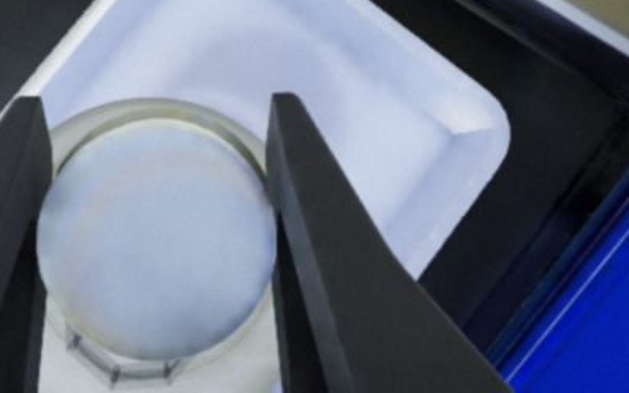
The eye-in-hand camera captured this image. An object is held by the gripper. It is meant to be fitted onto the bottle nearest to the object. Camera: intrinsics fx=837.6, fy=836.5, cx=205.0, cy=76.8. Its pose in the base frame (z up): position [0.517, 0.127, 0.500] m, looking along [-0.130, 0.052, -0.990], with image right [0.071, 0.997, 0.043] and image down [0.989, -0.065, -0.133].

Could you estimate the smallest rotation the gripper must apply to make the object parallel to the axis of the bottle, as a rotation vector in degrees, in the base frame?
[-2, -6, 0]
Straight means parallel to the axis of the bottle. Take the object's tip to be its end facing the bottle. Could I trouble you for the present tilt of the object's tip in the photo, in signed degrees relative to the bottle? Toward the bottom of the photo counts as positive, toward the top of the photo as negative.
-6°
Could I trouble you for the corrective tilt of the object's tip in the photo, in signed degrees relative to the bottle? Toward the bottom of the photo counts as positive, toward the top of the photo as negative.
+6°
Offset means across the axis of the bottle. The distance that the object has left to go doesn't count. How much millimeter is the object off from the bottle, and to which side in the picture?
4 mm to the right
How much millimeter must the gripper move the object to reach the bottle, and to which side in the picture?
4 mm to the left
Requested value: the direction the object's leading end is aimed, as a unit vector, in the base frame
[-0.10, 0.03, -0.99]
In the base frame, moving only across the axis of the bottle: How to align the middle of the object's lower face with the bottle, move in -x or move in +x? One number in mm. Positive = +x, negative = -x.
16
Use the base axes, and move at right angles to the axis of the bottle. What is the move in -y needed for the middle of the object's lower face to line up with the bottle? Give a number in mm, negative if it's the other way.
5
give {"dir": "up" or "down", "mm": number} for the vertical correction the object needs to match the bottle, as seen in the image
{"dir": "down", "mm": 16}
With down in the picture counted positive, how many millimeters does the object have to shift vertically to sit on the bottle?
16 mm
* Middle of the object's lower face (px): [160, 221]
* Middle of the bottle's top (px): [136, 315]
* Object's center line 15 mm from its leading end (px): [157, 239]
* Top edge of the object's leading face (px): [161, 107]
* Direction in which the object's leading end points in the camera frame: [-0.02, 0.03, 1.00]
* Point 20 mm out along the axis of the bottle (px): [130, 336]
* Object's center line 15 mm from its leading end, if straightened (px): [159, 226]
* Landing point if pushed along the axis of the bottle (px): [162, 216]
